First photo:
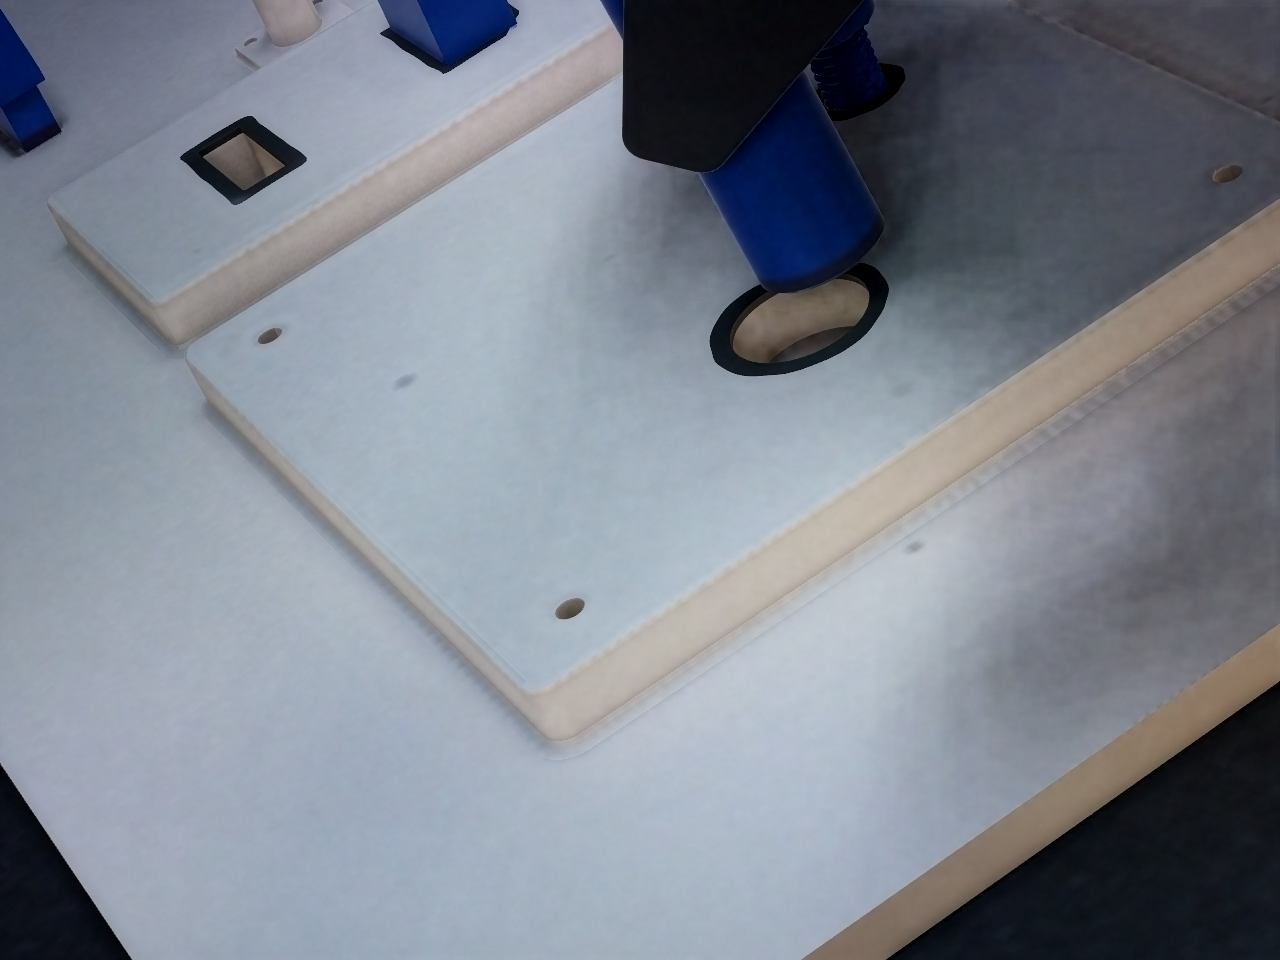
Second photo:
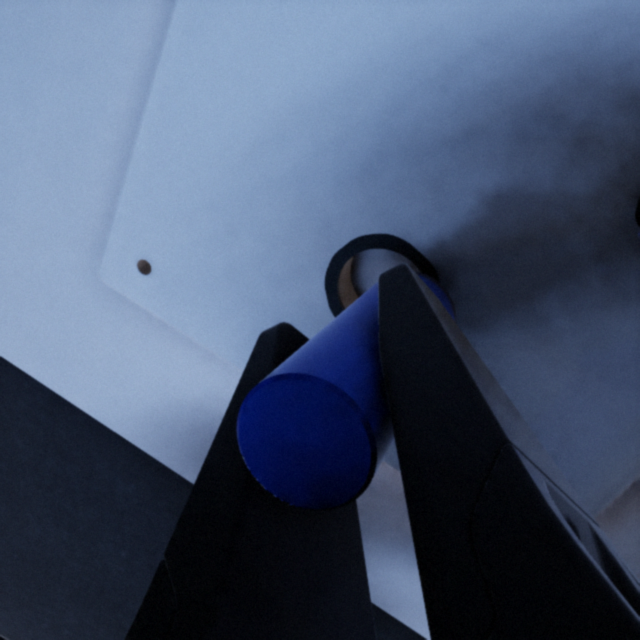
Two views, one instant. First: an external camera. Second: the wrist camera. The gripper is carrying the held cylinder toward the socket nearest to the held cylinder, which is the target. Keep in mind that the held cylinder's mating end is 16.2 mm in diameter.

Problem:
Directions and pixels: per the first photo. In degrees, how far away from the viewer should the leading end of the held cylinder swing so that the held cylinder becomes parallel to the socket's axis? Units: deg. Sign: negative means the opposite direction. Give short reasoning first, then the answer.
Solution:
Leading end at (823, 253)
10 mm back along its center line: (784, 184)
If it were straight, that would be at (794, 183)
The difference has a component of 4.2 px away from the viewer
At about 4.2 px/mm, that's 4.2 / 4.2 = 1.0 mm
Its tail end leans asin(1.0 / 10) = 6° that way, so its leading end points toward the viewer
=> 6
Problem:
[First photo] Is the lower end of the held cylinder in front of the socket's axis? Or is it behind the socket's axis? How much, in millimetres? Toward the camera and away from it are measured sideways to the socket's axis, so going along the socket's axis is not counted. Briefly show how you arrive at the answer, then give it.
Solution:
The first photo: leading end at (823, 253), socket at (799, 317)
The second photo: leading end at (409, 315), socket at (381, 293)
Let g be the gap along the axis, d the offset away from the first photo's camera, and s the offset to the right in the first photo
s ≈ 5.4 mm
In the first photo it looks 5.6 mm out along the axis: 0.86 g + 0.51 d = 5.6
In the second photo it looks 0.3 mm out along the axis: 0.47 g - 0.85 d + 0.23 s = 0.3
Solving: g = 4.4 mm, d = 3.5 mm
=> 3.5 mm behind
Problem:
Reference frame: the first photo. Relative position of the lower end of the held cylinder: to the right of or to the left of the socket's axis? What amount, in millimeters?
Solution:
5.4 mm right
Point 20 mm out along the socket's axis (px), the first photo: (739, 176)
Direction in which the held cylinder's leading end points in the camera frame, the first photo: [0.47, 0.77, 0.44]
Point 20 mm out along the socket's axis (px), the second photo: (346, 342)
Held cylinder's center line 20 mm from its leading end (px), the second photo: (378, 353)
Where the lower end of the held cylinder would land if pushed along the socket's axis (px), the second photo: (415, 305)
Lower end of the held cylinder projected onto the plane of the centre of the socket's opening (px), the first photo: (836, 284)
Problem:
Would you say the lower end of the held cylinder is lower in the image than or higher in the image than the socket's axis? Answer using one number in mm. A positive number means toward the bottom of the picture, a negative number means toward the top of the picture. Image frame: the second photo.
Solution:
1.3
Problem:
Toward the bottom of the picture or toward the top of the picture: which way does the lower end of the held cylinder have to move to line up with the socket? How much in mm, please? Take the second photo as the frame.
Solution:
1.3 mm up
